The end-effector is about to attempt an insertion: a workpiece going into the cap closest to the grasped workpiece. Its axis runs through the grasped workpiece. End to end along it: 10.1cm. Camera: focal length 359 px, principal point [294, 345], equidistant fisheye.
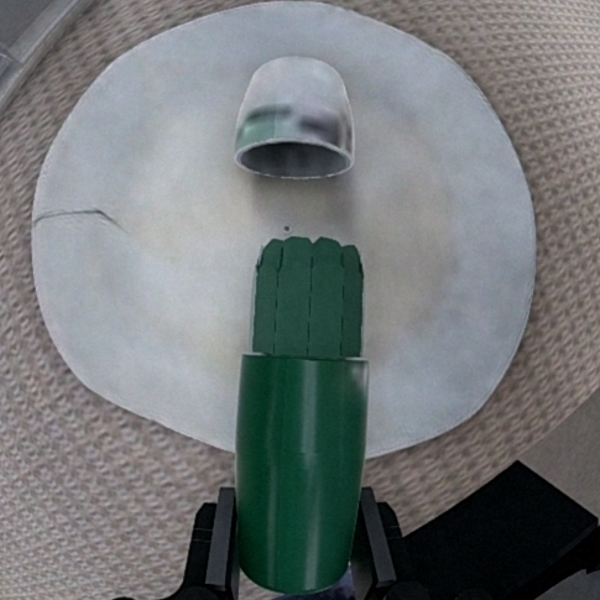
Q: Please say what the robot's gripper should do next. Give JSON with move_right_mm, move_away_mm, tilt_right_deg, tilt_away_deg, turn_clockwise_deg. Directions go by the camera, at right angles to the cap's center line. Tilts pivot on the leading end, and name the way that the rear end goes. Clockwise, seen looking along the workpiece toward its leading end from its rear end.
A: {"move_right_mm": -6.4, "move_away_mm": 6.9, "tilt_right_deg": 1, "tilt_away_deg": 10, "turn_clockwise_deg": 0}

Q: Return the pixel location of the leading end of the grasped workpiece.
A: [310, 250]

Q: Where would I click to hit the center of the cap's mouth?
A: [293, 162]

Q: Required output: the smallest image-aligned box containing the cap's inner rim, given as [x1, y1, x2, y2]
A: [240, 142, 347, 177]

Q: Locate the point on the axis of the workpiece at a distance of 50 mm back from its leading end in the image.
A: [302, 420]

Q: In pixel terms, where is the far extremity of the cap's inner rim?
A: [294, 177]

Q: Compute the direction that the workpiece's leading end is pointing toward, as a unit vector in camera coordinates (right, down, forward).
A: [0.05, -1.00, 0.00]

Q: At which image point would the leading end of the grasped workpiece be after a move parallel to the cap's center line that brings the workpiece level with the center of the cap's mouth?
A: [314, 155]

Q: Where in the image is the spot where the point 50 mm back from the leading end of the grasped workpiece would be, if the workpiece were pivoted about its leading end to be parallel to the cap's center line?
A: [303, 412]

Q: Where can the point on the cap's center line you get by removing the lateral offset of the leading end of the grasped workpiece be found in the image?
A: [289, 251]
